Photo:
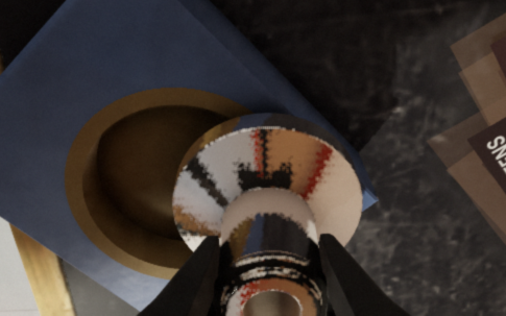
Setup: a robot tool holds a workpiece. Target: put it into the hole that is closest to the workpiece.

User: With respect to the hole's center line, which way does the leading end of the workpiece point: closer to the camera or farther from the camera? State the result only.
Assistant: closer
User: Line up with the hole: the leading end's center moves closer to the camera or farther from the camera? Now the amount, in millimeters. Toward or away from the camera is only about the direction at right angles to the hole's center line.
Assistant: 5.3 mm farther
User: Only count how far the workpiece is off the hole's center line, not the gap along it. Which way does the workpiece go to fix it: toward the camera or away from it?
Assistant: Away from the camera, 5.3 mm.
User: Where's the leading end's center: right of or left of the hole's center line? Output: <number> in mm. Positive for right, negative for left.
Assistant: 26.4
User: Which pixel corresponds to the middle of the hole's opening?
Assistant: (182, 194)
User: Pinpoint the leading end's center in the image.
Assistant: (266, 193)
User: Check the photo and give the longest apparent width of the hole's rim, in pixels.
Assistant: 199
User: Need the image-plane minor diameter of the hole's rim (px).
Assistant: 162
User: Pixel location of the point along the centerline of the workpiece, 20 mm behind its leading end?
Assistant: (268, 239)
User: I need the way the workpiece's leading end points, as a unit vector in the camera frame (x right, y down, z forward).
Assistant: [-0.01, -0.44, 0.90]
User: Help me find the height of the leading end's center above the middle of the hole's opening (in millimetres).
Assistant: 3.1
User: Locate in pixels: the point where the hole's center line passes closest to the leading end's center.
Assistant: (180, 200)
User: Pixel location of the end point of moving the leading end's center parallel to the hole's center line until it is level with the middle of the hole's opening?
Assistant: (266, 188)
